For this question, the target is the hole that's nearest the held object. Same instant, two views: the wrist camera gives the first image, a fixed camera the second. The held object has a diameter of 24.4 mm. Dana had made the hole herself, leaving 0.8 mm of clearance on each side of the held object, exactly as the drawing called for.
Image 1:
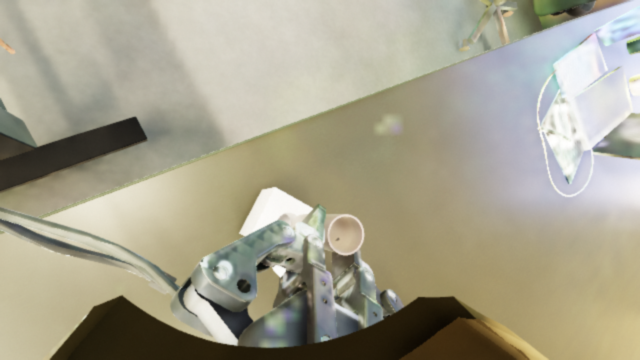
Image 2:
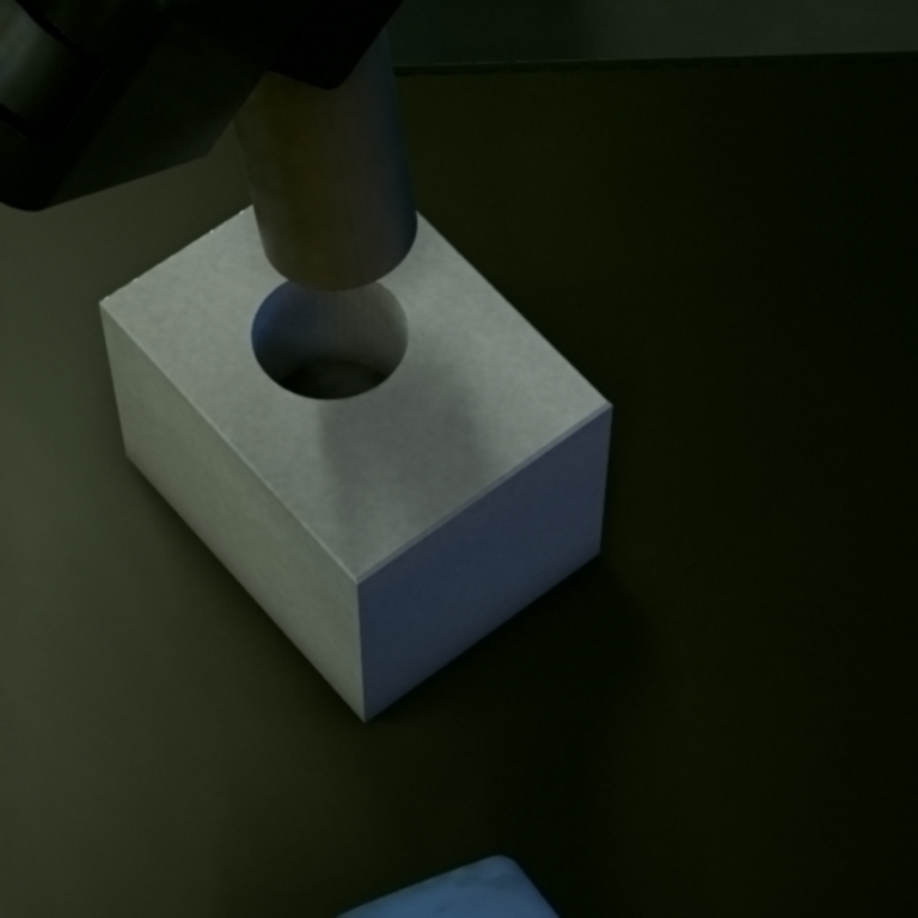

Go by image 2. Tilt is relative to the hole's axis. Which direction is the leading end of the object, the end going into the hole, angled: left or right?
right

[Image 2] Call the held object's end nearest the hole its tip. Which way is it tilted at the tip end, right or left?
right

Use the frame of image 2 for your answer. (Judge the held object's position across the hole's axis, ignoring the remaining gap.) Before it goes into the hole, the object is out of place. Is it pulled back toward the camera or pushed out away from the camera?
Pulled back

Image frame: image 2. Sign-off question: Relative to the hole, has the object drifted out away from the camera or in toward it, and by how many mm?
In toward the camera, 1.5 mm

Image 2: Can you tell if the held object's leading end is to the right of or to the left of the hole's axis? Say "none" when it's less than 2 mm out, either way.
right

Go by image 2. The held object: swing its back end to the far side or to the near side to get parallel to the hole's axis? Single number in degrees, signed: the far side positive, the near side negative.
-4

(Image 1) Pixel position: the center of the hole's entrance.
(288, 225)

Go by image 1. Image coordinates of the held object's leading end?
(303, 227)

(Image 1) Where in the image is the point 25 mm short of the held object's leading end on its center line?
(312, 229)

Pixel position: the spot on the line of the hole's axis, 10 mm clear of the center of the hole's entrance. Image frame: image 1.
(292, 226)

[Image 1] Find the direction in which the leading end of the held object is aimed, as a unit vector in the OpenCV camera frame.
[-0.34, 0.11, 0.93]

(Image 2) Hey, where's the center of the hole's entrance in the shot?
(330, 333)

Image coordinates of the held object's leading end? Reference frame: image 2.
(339, 230)

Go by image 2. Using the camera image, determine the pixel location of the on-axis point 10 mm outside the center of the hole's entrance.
(327, 298)

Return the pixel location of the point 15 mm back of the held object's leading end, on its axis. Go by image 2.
(326, 166)

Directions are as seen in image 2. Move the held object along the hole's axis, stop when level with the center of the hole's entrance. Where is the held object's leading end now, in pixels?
(345, 340)

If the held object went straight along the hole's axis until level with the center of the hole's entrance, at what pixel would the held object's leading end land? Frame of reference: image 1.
(291, 226)
